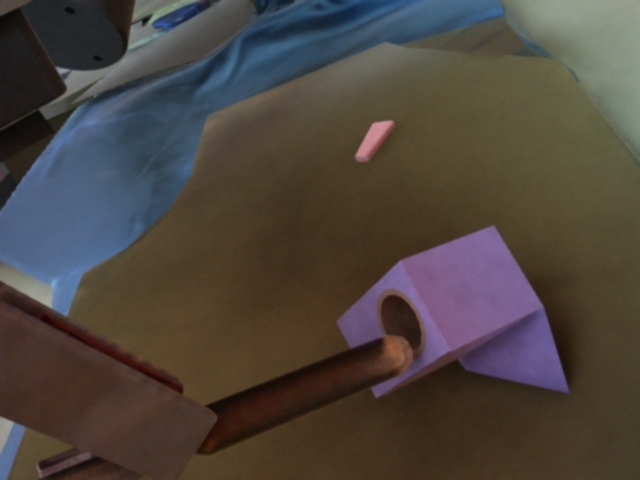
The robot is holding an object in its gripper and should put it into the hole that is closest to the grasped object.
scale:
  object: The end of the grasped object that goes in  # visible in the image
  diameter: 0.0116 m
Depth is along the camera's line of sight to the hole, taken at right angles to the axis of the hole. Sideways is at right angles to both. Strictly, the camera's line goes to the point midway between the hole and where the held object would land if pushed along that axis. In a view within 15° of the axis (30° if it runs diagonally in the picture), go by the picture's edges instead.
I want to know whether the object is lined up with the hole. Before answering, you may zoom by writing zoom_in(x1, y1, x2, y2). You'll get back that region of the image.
zoom_in(230, 170, 480, 420)
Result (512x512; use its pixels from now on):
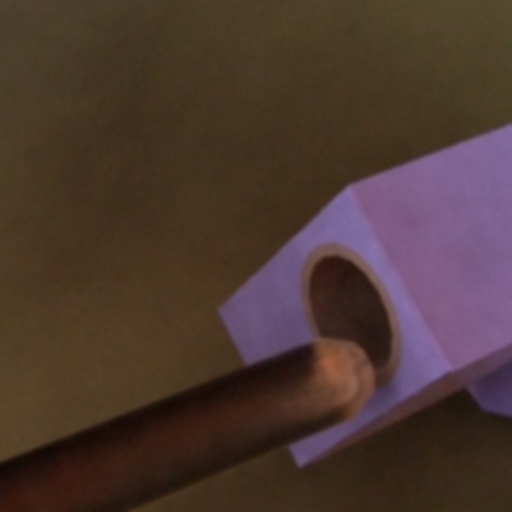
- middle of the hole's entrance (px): (349, 315)
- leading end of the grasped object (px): (358, 368)
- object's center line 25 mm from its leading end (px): (199, 433)
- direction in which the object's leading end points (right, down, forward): [0.86, -0.26, 0.44]
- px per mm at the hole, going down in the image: 7.4
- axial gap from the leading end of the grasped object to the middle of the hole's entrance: 3.3 mm
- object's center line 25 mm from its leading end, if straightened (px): (207, 437)
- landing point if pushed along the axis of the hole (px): (376, 360)
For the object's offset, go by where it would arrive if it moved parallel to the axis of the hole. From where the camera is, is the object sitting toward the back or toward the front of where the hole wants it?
front
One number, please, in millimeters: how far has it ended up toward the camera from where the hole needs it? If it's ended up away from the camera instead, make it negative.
+1.4 mm
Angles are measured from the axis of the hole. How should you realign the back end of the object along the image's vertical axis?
Tilt it down
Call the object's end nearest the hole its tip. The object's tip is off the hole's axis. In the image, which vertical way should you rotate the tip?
Up
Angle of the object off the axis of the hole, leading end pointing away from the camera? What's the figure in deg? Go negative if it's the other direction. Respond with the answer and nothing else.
-4.4
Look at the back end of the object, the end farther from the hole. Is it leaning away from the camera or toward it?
Away
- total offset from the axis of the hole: 7.1 mm
